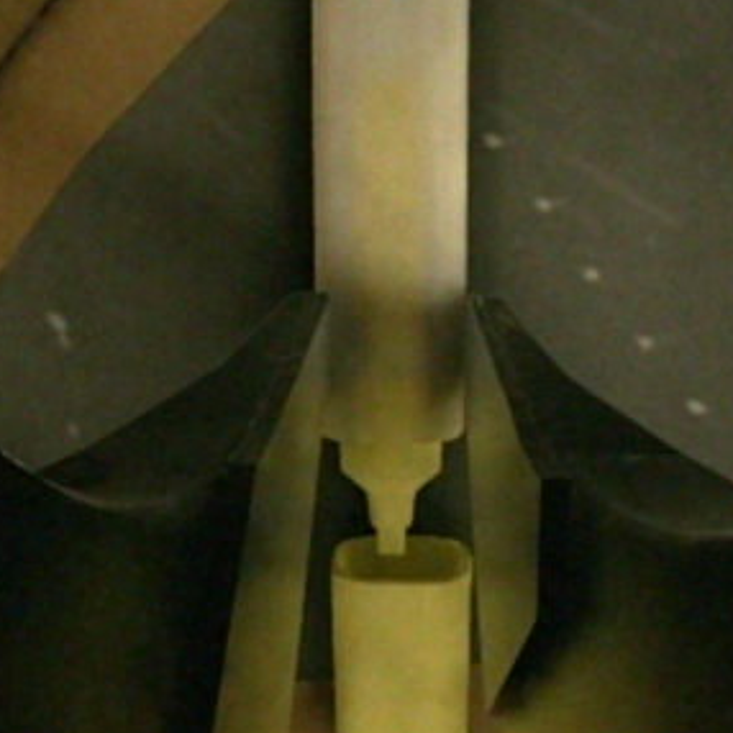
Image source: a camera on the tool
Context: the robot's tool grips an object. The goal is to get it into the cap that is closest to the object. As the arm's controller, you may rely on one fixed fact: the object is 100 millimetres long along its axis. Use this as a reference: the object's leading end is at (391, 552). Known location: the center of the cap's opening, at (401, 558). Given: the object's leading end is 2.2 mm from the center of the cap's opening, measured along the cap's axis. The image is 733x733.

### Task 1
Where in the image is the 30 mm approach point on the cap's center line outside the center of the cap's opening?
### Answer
(400, 394)

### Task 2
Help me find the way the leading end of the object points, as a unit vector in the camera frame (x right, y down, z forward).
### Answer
[0.00, 0.98, 0.22]

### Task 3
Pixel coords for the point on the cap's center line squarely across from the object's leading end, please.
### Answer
(401, 547)

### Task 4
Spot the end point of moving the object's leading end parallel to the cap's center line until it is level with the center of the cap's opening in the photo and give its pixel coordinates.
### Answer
(391, 564)

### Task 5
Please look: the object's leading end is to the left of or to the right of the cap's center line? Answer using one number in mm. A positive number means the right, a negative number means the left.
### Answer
-1.7

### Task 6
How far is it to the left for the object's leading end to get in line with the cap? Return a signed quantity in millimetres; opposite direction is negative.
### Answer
-1.7

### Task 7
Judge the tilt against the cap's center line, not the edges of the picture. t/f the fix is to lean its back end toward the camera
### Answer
true

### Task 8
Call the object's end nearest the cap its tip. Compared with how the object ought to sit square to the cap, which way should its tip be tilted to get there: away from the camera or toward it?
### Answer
Away from the camera

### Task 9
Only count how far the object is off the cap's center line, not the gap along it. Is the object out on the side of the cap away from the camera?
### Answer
No
